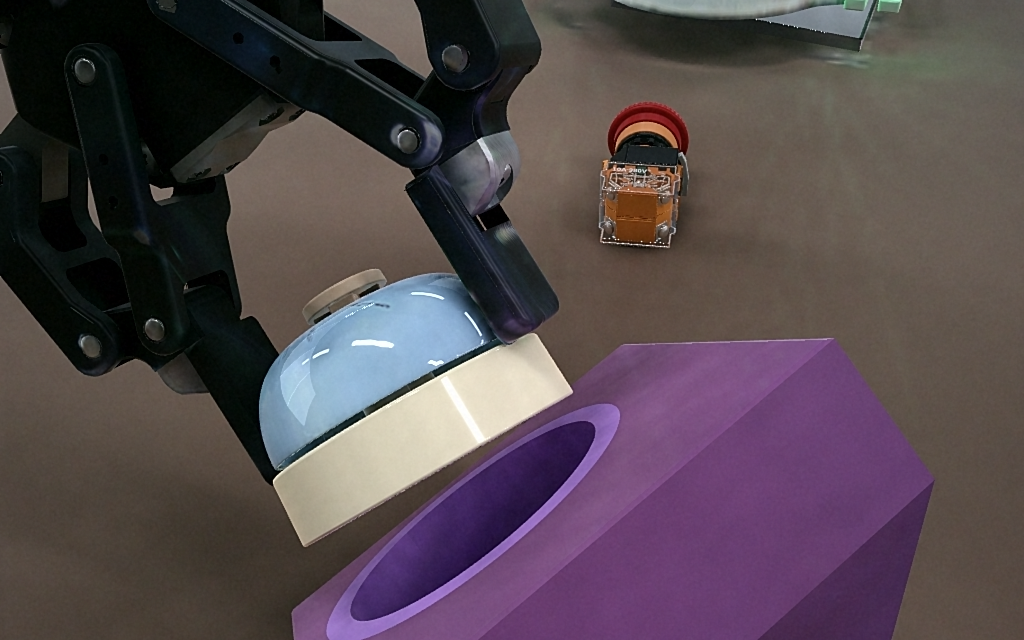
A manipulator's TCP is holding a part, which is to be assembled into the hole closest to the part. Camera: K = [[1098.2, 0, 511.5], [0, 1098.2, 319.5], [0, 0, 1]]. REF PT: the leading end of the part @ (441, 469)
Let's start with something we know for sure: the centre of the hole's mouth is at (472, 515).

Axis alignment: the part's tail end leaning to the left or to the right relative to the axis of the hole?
Right
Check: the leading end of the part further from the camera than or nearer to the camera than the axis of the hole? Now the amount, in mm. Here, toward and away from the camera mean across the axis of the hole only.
Nearer, 5.8 mm
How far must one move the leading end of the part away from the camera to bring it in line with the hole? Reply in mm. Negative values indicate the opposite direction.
5.8
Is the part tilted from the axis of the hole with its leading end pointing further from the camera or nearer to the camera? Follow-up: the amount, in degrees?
Nearer, 10.2 deg
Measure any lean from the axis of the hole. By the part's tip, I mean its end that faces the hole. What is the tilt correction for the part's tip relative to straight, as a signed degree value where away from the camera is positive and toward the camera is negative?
+10.2°
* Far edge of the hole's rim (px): (454, 491)
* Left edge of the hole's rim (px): (350, 612)
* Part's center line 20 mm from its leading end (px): (396, 389)
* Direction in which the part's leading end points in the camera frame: [0.50, 0.86, -0.09]
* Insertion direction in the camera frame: [0.59, 0.80, 0.11]
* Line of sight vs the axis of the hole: 77.1 deg
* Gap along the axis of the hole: 13.7 mm
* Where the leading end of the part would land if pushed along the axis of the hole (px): (478, 517)
